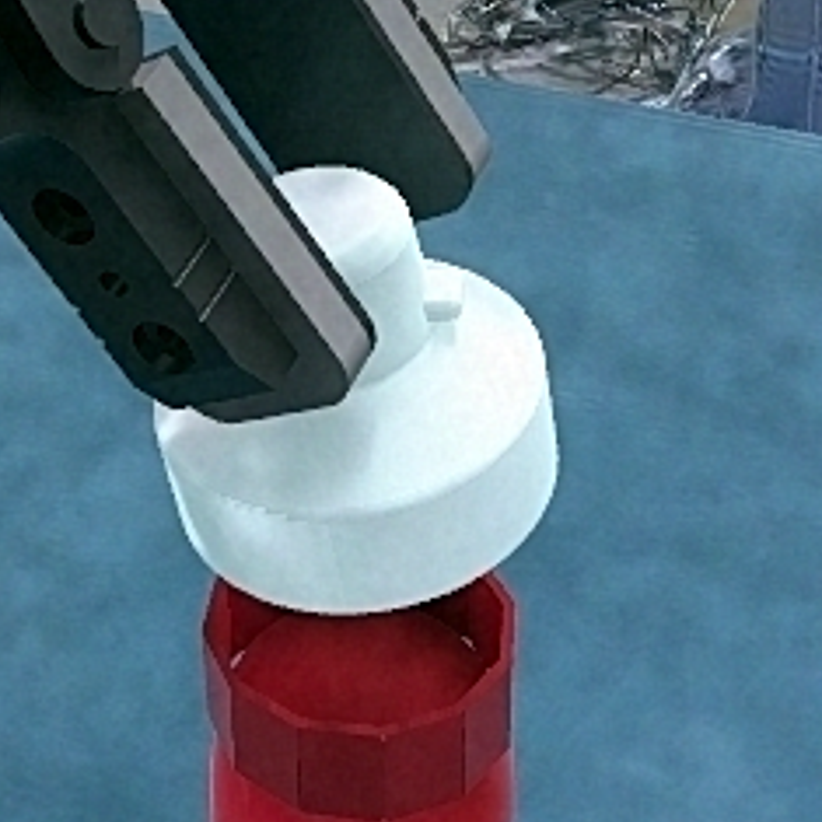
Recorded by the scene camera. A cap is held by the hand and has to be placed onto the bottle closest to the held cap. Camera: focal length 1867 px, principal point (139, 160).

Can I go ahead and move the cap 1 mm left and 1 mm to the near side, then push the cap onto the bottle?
No. Swing the cap's top 8° right and 5° to the far side, pivoting on its lower end. Then make that move, and slide it straight on.
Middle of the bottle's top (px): (358, 615)
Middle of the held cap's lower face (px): (365, 471)
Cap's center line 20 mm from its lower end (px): (334, 333)
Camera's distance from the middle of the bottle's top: 22.3 cm
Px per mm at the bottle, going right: 8.7
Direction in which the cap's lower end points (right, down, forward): [0.23, 0.82, 0.53]

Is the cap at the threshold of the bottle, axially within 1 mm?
No
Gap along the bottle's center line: 20 mm
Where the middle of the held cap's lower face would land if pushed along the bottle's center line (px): (369, 606)
